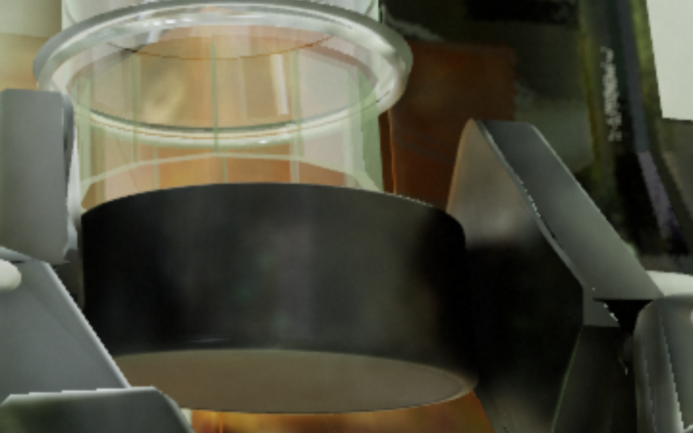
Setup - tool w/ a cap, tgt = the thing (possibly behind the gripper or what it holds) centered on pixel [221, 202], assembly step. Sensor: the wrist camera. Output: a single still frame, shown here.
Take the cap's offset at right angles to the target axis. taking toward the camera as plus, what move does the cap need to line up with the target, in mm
-10.7 mm
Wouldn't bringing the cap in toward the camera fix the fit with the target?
No
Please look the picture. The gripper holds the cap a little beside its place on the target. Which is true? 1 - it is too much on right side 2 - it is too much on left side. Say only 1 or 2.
1
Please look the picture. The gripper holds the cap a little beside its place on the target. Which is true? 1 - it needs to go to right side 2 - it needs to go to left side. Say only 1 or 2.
2
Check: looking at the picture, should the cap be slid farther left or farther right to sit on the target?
Farther left
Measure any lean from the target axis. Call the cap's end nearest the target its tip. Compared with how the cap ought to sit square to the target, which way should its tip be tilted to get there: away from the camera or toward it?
Away from the camera
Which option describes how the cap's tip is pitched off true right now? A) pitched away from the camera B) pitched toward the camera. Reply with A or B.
B
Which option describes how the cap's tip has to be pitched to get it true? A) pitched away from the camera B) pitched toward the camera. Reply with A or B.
A
